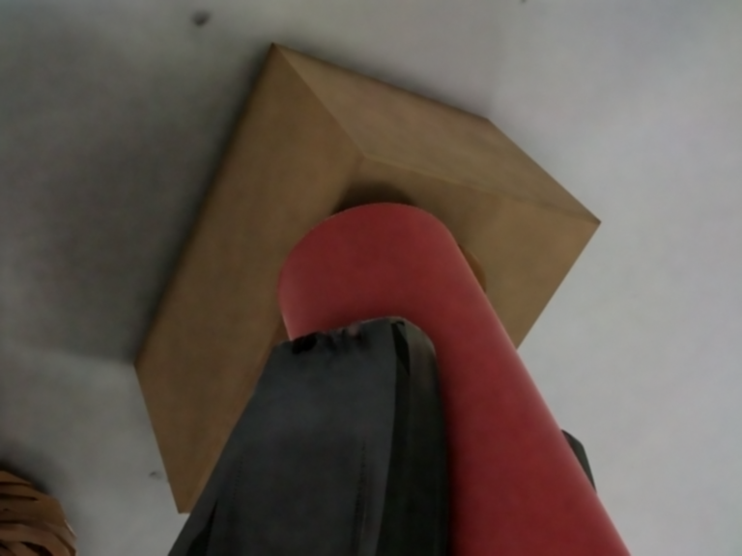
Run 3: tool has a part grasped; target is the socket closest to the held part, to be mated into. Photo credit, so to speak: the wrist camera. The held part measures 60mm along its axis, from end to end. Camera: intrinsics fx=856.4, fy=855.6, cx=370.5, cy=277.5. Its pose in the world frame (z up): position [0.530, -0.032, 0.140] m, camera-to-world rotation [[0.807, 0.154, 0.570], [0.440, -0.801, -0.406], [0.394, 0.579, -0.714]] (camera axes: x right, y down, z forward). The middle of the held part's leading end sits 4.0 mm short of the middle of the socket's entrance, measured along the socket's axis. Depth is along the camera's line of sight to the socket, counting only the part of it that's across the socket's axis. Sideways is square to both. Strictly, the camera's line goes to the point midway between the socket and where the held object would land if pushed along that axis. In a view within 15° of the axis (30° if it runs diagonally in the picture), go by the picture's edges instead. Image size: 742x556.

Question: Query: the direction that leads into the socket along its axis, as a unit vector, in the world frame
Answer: [0.00, 0.00, -1.00]

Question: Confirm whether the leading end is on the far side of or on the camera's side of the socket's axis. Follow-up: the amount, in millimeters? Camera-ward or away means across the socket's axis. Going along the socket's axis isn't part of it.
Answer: 16.0 mm to the camera's side

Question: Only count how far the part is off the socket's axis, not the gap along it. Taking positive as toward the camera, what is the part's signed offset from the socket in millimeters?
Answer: +16.0 mm

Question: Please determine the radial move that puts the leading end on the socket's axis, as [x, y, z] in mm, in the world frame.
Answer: [14.3, -7.6, 0.0]

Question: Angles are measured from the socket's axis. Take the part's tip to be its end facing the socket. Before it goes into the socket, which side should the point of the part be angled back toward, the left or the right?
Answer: It should be angled back toward the left.

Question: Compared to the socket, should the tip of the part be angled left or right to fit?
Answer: Left.

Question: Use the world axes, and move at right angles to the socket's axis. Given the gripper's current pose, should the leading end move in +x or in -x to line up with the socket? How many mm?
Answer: 14.3 mm +x

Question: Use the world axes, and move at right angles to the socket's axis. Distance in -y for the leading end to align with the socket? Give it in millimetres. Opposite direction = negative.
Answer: 7.6

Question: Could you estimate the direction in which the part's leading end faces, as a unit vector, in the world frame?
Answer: [0.10, 0.12, -0.99]

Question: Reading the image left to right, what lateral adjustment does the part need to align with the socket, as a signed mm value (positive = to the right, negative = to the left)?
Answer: +2.0 mm

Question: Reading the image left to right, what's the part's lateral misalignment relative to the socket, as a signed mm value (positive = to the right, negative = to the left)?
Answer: -2.0 mm
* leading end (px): [368, 277]
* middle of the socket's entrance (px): [408, 312]
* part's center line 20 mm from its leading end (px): [406, 372]
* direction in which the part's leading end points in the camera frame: [-0.26, -0.65, 0.72]
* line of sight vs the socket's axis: 48°
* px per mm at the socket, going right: 5.9
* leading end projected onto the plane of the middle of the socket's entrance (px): [358, 263]
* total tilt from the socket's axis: 9°
